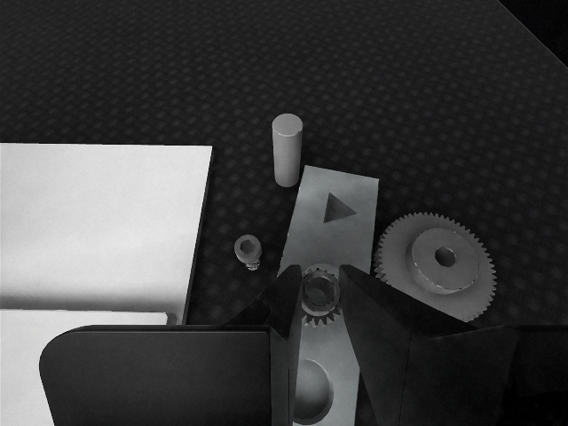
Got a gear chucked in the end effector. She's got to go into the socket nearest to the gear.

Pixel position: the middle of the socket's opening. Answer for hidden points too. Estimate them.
(323, 286)

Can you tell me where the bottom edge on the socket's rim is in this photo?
(324, 312)

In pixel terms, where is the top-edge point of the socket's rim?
(321, 263)

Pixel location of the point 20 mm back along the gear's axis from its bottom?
(320, 291)

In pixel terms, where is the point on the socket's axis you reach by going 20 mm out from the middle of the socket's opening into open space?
(329, 276)

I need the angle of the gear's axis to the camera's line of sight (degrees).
11°

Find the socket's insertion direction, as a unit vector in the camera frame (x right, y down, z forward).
[0.00, 0.46, 0.89]

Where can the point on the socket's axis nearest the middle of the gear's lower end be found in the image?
(326, 280)

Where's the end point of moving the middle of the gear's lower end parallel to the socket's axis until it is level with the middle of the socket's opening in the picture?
(311, 304)

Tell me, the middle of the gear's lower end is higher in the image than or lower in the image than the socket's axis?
Lower

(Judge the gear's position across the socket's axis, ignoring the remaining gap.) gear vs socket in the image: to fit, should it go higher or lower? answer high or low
high

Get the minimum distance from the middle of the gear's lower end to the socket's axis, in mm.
10.4 mm
